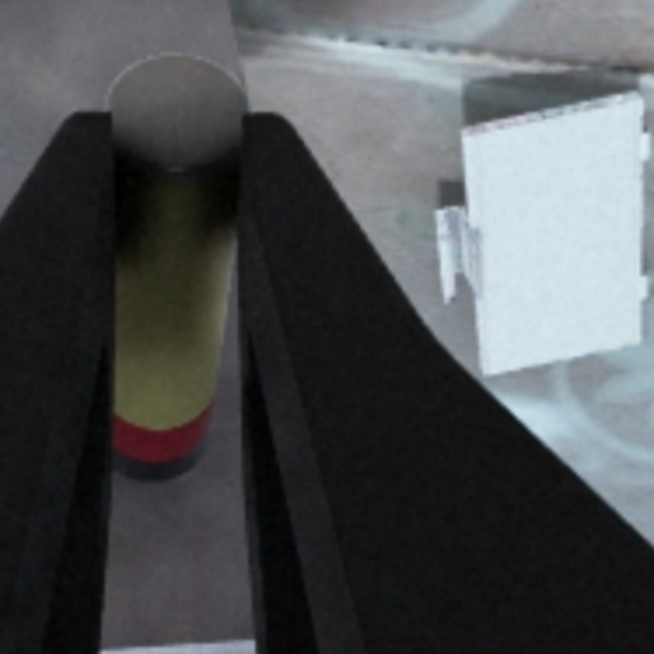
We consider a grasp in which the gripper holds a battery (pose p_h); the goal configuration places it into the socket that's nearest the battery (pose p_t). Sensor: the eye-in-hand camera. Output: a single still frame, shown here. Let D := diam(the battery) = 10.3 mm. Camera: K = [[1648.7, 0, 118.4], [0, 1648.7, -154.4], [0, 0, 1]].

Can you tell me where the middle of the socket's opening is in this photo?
(148, 425)
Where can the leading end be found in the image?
(152, 416)
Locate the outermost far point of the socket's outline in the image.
(152, 371)
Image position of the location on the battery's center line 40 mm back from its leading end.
(175, 143)
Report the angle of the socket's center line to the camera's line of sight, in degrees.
36°
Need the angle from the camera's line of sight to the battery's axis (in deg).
27°
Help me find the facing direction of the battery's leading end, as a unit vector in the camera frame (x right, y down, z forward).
[-0.03, 0.72, 0.69]
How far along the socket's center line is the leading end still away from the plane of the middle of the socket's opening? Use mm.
4.4 mm
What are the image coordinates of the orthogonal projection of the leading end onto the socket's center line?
(150, 394)
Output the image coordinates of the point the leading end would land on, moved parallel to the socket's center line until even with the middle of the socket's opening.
(150, 447)
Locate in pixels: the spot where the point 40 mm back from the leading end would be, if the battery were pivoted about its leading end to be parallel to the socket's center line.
(181, 83)
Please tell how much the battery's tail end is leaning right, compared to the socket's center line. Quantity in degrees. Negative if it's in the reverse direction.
0
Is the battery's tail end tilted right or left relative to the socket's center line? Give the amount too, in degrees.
0°
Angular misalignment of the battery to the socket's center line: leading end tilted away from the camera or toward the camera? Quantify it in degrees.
away, 8°
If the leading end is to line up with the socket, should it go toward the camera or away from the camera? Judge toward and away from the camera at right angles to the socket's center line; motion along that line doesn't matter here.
away
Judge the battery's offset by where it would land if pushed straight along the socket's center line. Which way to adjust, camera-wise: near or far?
Far.
